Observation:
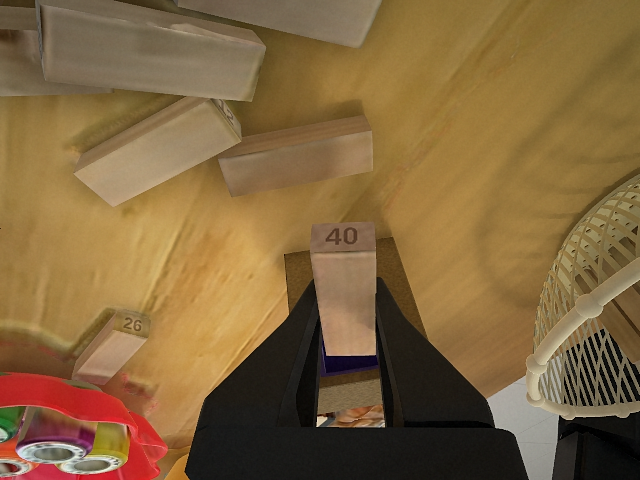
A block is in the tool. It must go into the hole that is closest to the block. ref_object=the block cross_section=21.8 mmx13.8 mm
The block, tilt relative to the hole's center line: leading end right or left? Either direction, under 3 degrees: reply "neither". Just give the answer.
neither
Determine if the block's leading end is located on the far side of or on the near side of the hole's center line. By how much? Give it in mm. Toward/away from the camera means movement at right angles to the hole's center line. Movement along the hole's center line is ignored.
2 mm to the near side
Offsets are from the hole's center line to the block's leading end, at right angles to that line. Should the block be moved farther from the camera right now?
Yes
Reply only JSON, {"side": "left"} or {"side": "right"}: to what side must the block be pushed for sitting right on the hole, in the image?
{"side": "left"}
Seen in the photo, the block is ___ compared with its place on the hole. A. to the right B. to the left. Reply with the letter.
A
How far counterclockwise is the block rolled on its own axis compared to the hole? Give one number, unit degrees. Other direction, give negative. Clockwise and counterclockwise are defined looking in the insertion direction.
-9
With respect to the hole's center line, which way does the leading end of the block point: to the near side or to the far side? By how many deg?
1 degree to the near side
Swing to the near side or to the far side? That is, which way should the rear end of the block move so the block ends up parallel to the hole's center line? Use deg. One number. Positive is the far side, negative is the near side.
-1
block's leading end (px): (350, 342)
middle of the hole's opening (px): (350, 351)
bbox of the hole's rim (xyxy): [320, 330, 381, 373]
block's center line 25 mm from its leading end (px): (348, 309)
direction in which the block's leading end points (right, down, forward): [0.09, 0.70, 0.71]
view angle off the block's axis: 31 degrees
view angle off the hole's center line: 28 degrees
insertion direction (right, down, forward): [0.10, 0.68, 0.72]
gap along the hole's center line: 12 mm
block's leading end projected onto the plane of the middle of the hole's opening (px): (352, 355)
